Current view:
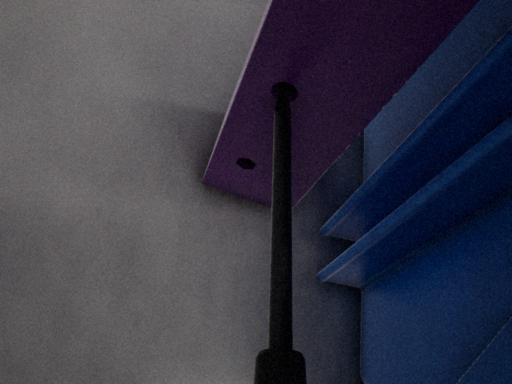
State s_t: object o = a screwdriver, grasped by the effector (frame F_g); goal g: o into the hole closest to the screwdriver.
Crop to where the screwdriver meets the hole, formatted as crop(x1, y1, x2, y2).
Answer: crop(220, 50, 360, 190)
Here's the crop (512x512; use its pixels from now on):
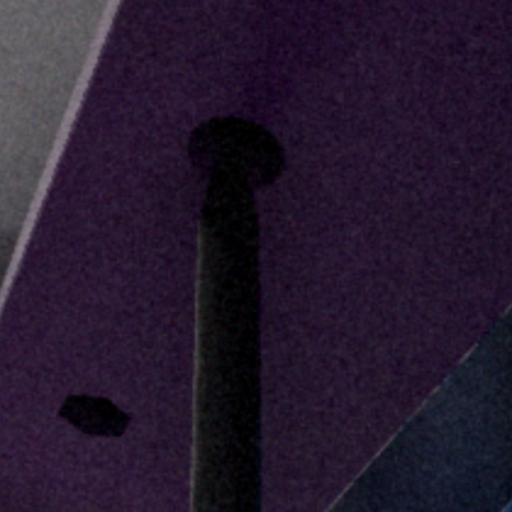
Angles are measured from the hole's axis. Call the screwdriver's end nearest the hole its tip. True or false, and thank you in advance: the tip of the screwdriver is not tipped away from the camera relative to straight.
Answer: False
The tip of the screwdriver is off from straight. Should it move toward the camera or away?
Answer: toward
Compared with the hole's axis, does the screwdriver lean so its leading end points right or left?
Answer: Left
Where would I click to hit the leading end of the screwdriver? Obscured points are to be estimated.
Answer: (229, 163)
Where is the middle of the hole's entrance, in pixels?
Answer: (235, 154)
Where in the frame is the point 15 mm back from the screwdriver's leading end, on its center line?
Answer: (228, 321)
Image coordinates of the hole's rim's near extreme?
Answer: (245, 119)
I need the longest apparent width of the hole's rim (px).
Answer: 101
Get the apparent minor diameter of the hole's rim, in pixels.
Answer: 70
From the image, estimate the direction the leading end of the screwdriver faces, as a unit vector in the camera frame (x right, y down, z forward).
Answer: [0.04, -0.80, 0.59]
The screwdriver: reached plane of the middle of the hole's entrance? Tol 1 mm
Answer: Yes
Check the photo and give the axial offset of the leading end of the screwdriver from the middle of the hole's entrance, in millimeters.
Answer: 0.7
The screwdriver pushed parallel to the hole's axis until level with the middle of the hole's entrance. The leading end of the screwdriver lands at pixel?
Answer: (231, 155)
